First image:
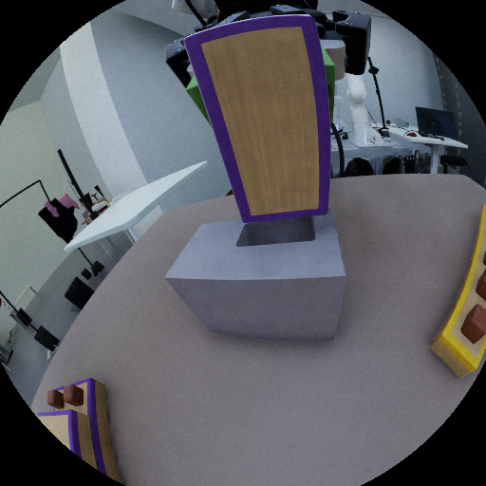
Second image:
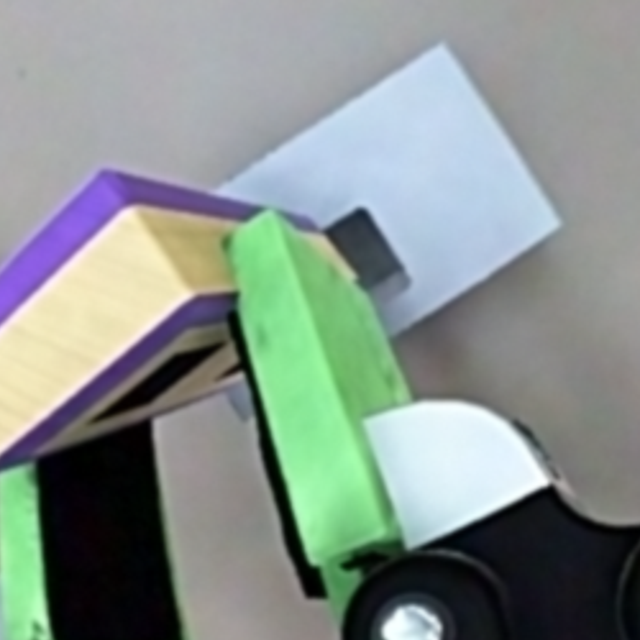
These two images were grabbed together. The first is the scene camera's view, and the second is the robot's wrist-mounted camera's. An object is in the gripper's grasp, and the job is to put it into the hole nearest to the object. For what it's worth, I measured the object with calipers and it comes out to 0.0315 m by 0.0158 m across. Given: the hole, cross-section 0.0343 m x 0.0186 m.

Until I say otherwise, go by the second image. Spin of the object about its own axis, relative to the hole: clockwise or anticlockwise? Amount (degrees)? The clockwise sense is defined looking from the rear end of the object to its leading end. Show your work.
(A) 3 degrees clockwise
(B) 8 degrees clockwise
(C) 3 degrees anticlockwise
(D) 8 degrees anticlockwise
Across its leading end, its midline runs from (242, 269) to (295, 340)
Matched to the hole, that would run from (246, 266) to (290, 343)
So it's rolled about 8° anticlockwise
Final answer: D
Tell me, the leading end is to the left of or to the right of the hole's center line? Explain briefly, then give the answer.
Leading end at (268, 304), hole at (313, 291)
Gap along the axis ≈ 12.6 mm
Pushed straight in, it lands at (278, 295)
Its miss has a component of 35.2 px to the left
Scale that way ≈ 5.15 px/mm
Offset = 35.2 / 5.15 = 6.8 mm
Final answer: left
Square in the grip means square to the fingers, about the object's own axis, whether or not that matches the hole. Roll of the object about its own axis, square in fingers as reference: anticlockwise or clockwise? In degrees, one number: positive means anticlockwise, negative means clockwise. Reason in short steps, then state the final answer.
Across its leading end, its midline runs from (242, 269) to (295, 340)
Square in the fingers, that would run from (247, 265) to (289, 343)
So it's rolled about 9° anticlockwise
Final answer: 9
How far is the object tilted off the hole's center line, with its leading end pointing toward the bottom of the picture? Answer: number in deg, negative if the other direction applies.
5
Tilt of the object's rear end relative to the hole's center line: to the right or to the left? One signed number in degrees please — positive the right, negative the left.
-11
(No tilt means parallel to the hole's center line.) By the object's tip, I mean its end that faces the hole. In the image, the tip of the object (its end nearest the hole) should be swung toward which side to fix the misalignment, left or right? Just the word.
left
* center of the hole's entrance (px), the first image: (275, 230)
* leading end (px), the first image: (283, 207)
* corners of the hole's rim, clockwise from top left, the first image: (245, 223), (313, 215), (315, 240), (234, 247)
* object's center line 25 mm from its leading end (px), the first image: (275, 145)
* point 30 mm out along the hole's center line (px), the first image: (258, 165)
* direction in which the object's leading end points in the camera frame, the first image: [0.23, 0.66, 0.72]
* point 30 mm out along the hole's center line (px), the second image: (295, 316)
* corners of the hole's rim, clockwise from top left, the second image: (215, 295), (363, 203), (414, 284), (264, 374)
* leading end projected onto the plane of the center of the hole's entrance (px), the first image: (289, 233)
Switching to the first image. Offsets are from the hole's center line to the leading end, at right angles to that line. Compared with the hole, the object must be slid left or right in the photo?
Left
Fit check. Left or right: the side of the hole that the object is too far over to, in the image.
Right
